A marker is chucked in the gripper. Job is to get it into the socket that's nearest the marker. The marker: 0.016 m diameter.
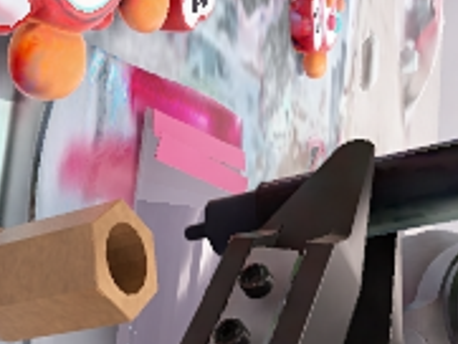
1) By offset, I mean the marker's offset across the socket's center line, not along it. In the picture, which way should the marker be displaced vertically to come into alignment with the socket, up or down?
Down

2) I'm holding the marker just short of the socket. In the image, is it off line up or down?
up

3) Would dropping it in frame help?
Yes

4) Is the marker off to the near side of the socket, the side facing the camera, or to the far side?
near
